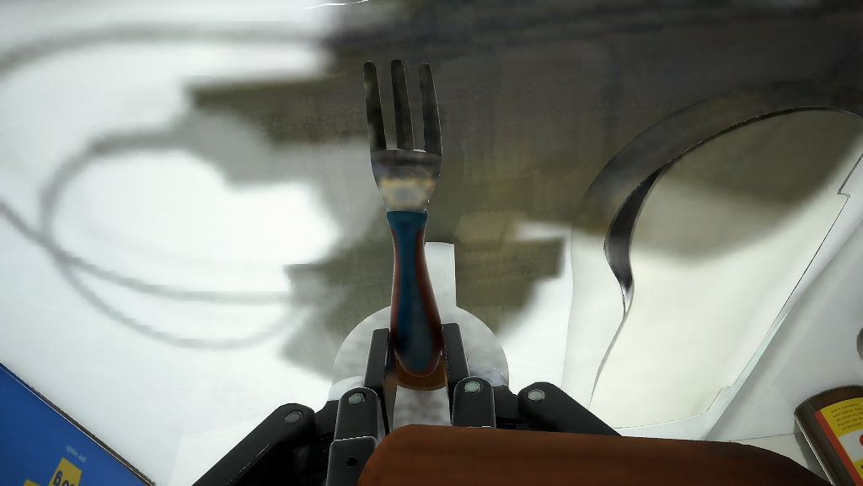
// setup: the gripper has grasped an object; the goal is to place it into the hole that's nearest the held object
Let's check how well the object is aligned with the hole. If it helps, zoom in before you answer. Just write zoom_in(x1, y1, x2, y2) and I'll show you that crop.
zoom_in(340, 260, 510, 430)
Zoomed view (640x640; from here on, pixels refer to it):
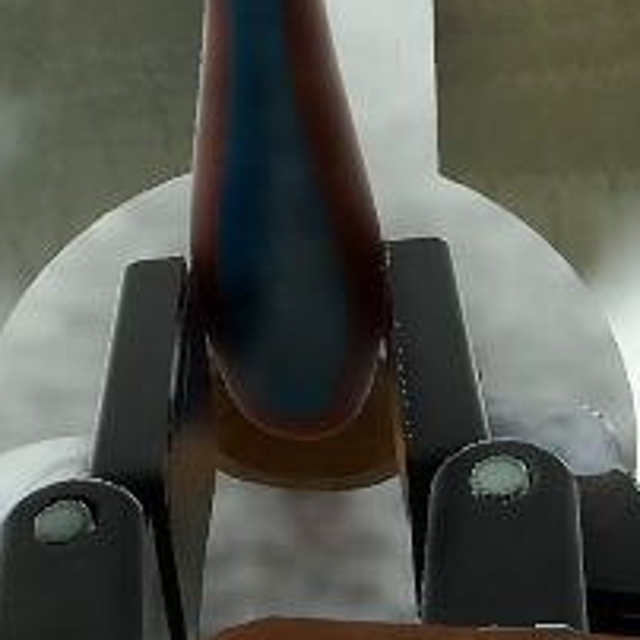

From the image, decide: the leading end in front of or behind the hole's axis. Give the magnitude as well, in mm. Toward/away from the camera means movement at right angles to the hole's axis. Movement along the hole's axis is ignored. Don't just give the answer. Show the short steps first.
Leading end at (300, 426), hole at (303, 413)
Gap along the axis ≈ 3.1 mm
Pushed straight in, it lands at (300, 440)
Its miss has a component of 26.6 px toward the viewer
Scale that way ≈ 7.94 px/mm
Offset = 26.6 / 7.94 = 3.4 mm
So: 3.4 mm in front

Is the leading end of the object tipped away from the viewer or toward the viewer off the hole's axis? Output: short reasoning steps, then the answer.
If it were straight, the object would be seen about 30° from end-on
It's seen about 33° from end-on
Its tail end leans 33 - 30 = 3° away from the viewer, so its leading end points toward the viewer
So: toward
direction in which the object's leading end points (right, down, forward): [0.02, 0.73, 0.69]
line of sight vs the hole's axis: 31°
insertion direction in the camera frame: [0.01, 0.69, 0.72]
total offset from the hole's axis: 3.4 mm
